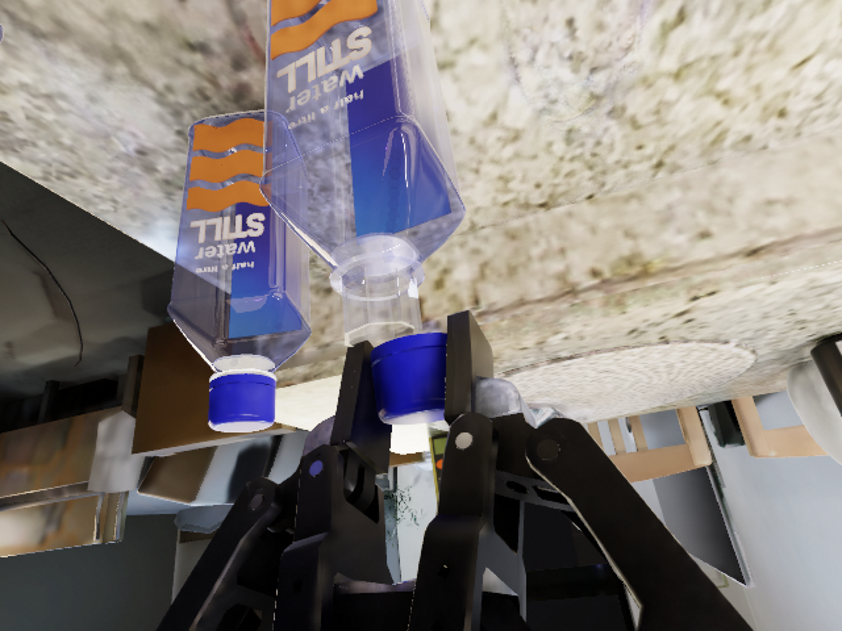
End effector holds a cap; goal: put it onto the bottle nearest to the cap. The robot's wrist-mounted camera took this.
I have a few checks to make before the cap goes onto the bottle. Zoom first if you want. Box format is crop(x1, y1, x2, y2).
crop(270, 200, 530, 460)
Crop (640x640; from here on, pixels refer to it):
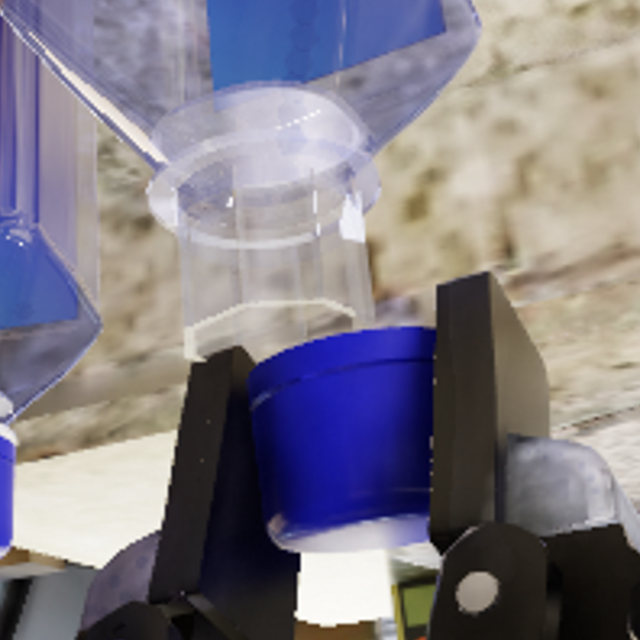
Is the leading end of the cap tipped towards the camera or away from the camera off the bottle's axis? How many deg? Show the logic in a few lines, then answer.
If it were straight, the cap would be seen about 70° from end-on
It's seen about 73° from end-on
Its tail end leans 73 - 70 = 3° away from the camera, so its leading end points towards the camera
Answer: 3° towards
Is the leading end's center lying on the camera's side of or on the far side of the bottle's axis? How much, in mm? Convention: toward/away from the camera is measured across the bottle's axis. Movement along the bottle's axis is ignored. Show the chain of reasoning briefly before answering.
Leading end at [364, 367], bottle at [279, 338]
Gap along the axis ≈ 3.4 mm
Pushed straight on, it lands at [361, 344]
Its miss has a component of 14.7 px away from the camera
Scale that way ≈ 2.73 px/mm
Offset = 14.7 / 2.73 = 5.4 mm
Answer: 5.4 mm to the far side
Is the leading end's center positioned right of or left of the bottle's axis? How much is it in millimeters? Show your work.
Leading end at [364, 367], bottle at [279, 338]
Gap along the axis ≈ 3.4 mm
Pushed straight on, it lands at [361, 344]
Its miss has a component of 81.4 px right
Scale that way ≈ 7.52 px/mm
Offset = 81.4 / 7.52 = 10.8 mm
Answer: 10.8 mm right
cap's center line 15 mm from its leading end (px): [380, 477]
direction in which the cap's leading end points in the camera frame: [-0.14, -0.92, 0.35]
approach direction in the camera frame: [-0.12, -0.91, 0.40]
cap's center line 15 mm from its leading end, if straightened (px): [377, 476]
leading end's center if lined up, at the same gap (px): [281, 362]
